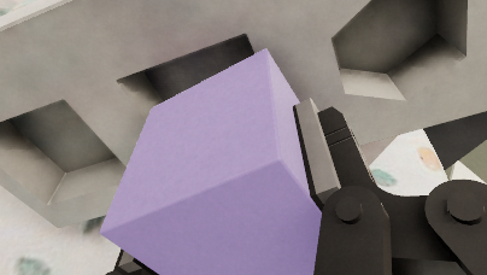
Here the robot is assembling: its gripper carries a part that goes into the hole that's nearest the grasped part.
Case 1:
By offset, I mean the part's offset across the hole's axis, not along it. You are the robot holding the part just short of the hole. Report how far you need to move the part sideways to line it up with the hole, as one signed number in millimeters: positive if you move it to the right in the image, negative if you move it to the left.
-13 mm
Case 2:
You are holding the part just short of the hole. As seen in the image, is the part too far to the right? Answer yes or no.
Yes
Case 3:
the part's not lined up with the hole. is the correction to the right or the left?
to the left
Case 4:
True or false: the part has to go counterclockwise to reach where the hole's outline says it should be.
False.
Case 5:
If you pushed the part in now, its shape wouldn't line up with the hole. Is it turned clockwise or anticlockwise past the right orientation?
It's turned anticlockwise past it.
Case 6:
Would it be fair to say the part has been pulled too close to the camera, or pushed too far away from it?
pushed
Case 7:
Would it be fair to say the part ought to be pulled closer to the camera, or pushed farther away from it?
pulled
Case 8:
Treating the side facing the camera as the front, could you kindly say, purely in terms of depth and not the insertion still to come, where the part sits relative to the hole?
Behind it
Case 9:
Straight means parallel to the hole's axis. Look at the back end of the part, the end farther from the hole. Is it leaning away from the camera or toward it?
Toward it
